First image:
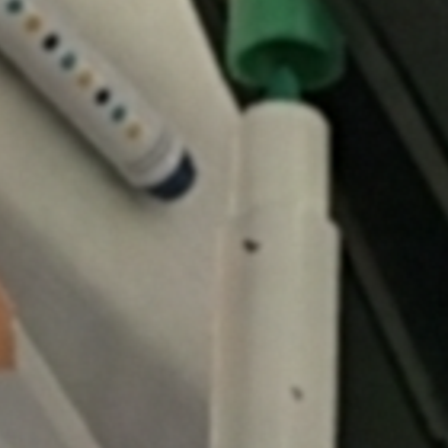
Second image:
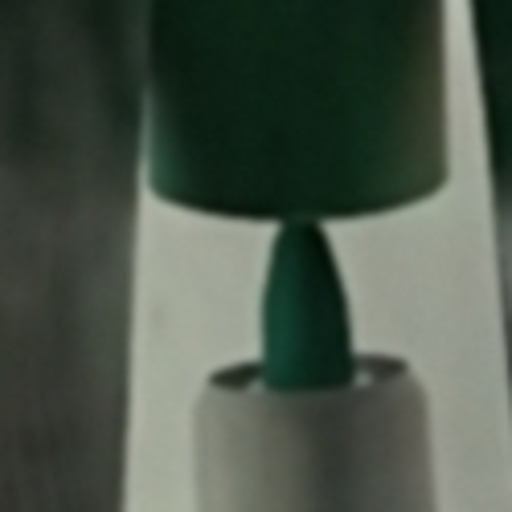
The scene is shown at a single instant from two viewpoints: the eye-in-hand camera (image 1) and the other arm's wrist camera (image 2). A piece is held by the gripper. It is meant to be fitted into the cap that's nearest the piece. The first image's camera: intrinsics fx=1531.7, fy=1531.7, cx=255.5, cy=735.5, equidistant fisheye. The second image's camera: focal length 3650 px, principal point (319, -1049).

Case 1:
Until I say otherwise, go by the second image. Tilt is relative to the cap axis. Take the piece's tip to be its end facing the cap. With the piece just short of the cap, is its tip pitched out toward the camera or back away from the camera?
Back away from the camera
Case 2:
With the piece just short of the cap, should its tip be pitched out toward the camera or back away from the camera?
Out toward the camera
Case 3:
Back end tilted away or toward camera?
toward
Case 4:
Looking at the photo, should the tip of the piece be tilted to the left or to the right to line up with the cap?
To the right.
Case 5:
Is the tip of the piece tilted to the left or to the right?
The tip is tilted to the left.
